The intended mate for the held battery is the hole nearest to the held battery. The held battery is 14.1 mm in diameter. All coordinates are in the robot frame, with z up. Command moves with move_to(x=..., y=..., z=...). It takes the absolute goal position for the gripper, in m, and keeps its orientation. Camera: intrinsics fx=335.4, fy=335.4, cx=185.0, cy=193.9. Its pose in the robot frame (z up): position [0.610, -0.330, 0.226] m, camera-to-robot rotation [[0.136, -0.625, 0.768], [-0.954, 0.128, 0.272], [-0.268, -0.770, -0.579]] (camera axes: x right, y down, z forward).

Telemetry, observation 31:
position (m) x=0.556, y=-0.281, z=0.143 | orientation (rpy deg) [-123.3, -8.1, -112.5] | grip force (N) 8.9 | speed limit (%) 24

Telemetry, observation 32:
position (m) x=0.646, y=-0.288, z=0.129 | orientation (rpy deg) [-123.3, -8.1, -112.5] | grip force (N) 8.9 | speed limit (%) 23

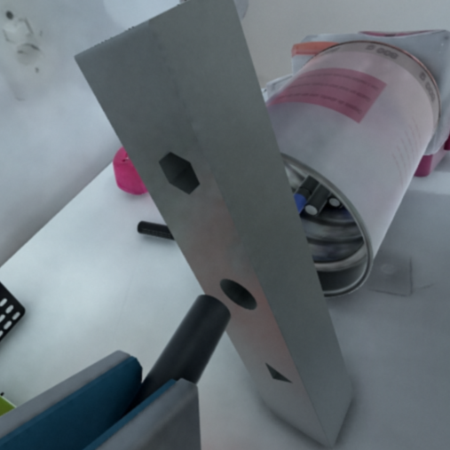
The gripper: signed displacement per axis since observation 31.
x=0.090, y=-0.007, z=-0.014
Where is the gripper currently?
x=0.646, y=-0.288, z=0.129
